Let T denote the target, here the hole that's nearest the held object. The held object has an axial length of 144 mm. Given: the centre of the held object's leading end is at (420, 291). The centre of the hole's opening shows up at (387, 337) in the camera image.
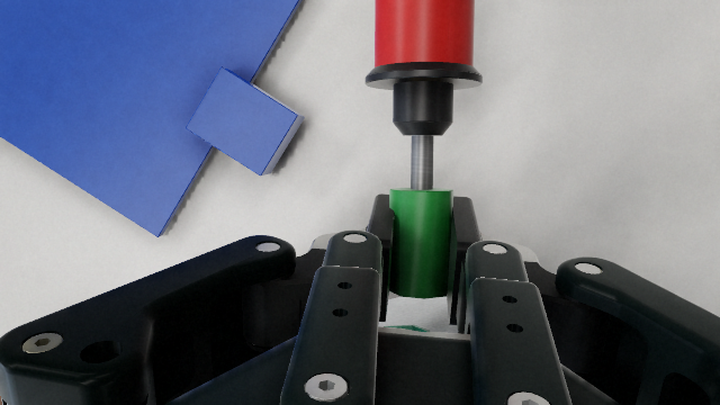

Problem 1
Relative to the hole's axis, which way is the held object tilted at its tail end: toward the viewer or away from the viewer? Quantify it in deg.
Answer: Toward, 1°
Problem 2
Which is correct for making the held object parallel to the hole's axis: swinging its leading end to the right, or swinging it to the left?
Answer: Right
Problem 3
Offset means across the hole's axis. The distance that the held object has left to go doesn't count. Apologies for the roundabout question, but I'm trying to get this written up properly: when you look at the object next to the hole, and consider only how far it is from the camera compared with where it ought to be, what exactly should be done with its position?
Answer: Move it closer to the camera
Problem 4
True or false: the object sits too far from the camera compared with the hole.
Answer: True
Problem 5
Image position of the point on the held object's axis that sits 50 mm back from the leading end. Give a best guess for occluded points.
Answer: (422, 106)
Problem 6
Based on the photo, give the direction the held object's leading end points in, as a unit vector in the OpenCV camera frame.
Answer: [-0.01, 1.00, 0.08]
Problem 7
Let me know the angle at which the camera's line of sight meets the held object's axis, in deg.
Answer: 77°
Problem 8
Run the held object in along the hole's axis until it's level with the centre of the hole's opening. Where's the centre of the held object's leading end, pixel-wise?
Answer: (425, 328)
